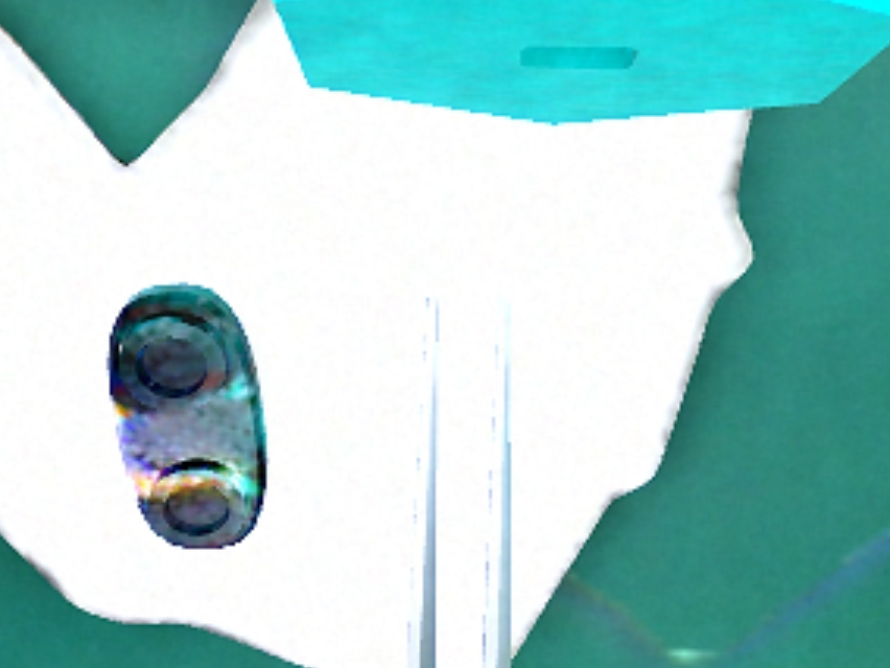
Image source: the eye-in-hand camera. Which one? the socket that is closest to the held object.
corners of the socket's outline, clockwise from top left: (522, 45), (640, 48), (629, 70), (518, 66)

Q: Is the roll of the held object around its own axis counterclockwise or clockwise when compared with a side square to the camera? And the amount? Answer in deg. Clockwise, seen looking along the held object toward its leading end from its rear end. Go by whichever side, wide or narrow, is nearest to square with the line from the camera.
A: 14° counterclockwise

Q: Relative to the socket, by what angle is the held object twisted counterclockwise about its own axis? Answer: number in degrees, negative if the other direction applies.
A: +15
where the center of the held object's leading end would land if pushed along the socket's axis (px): (476, 57)
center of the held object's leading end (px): (467, 295)
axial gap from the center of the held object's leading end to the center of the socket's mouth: 17 mm
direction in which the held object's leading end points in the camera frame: [0.02, -1.00, -0.07]

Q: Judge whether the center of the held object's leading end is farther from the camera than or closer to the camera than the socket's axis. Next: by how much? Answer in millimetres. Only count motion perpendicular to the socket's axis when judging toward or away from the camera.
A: 0 mm
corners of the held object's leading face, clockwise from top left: (425, 295), (508, 295), (510, 296), (428, 296)
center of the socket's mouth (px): (577, 58)
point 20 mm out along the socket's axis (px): (566, 346)
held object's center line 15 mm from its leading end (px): (462, 506)
